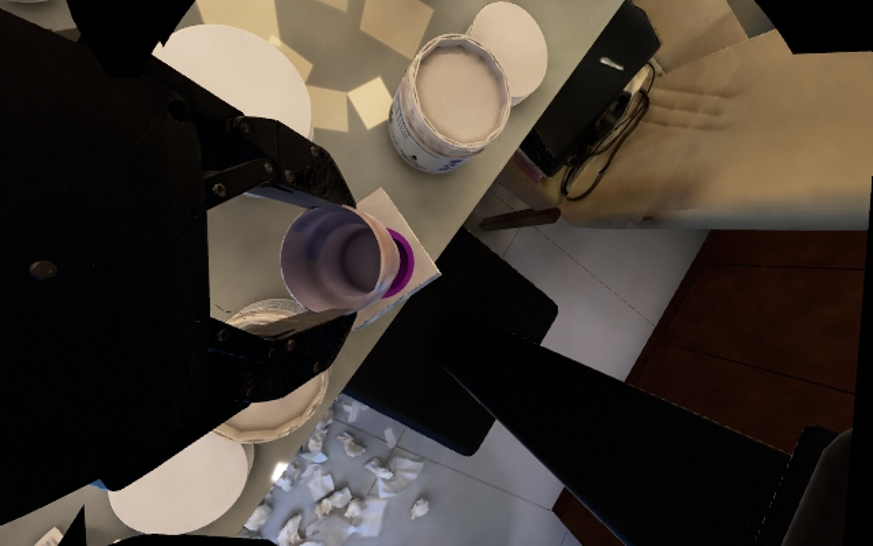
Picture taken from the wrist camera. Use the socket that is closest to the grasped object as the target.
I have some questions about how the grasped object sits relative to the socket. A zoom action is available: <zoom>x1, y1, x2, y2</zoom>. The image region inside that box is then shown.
<zoom>300, 200, 440, 340</zoom>
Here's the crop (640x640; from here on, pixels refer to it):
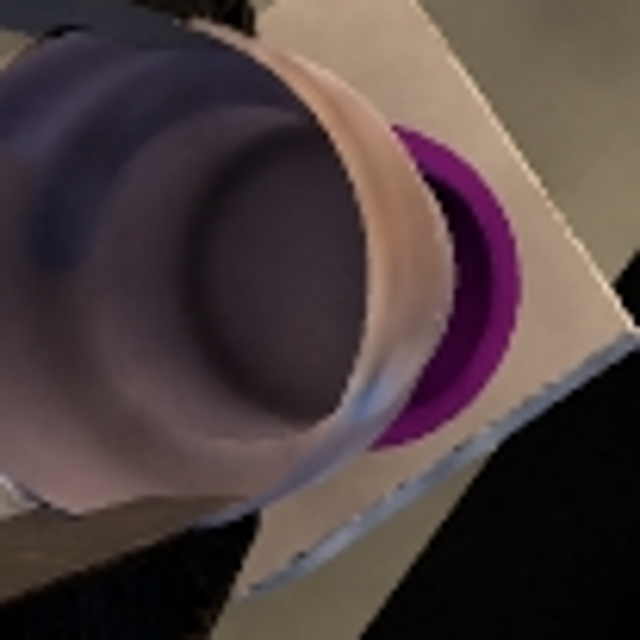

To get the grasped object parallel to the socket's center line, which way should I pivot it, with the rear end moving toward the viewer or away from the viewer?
toward

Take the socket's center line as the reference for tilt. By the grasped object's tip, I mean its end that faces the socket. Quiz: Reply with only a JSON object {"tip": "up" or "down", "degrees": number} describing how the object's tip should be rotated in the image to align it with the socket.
{"tip": "down", "degrees": 8}

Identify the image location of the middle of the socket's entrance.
[357, 285]

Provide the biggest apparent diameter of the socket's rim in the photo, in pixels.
276 px

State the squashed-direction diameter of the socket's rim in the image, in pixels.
267 px

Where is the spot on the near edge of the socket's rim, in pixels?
[485, 329]

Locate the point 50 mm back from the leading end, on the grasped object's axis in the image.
[158, 275]

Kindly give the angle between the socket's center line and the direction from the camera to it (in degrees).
16 degrees

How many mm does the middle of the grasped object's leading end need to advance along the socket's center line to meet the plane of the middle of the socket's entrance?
Hard to tell from this far: about 12 to 38 mm. A closer look would settle it.

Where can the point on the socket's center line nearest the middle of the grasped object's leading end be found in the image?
[323, 273]

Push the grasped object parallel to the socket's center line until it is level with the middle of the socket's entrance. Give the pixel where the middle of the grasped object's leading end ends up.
[355, 285]
